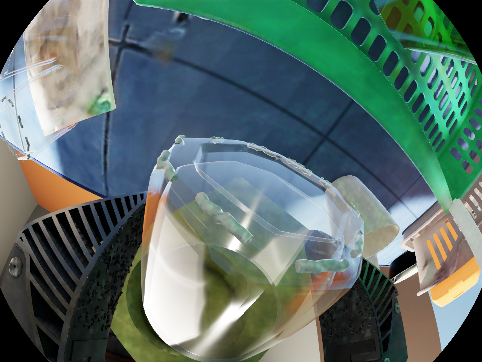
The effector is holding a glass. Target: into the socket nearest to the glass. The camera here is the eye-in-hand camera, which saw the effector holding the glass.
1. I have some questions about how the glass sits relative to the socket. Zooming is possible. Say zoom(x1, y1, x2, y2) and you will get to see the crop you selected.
zoom(80, 82, 360, 362)
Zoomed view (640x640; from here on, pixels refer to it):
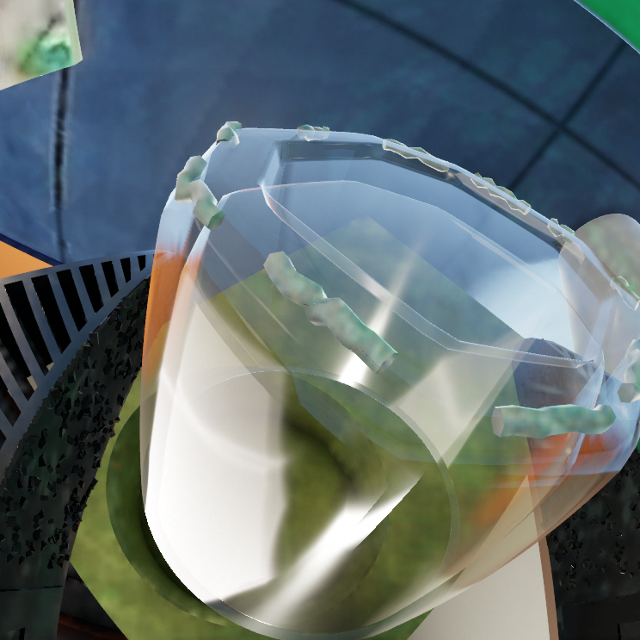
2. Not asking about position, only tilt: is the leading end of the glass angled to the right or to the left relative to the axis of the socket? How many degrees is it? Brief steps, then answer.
Leading end at [311, 484]
50 mm back along its center line: [400, 329]
If it were straight, that would be at [366, 397]
The difference has a component of 40.3 px to the right
At about 7.28 px/mm, that's 40.3 / 7.28 = 5.5 mm
Its tail end leans asin(5.5 / 50) = 6° that way, so its leading end points to the left
Final answer: left, 6°
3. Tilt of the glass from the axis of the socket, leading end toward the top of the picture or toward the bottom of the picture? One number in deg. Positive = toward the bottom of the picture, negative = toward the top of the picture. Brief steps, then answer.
Leading end at [311, 484]
50 mm back along its center line: [400, 329]
If it were straight, that would be at [366, 397]
The difference has a component of 79.2 px toward the top of the picture
At about 6.4 px/mm, that's 79.2 / 6.4 = 12.4 mm
Its tail end leans asin(12.4 / 50) = 14° that way, so its leading end points toward the bottom of the picture
Final answer: 14
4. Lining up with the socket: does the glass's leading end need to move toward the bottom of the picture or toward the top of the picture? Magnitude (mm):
up, 0.4 mm
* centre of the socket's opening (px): [247, 489]
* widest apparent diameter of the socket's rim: 286 px
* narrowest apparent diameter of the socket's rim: 258 px
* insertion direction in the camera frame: [-0.25, 0.73, 0.64]
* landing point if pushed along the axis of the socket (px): [302, 498]
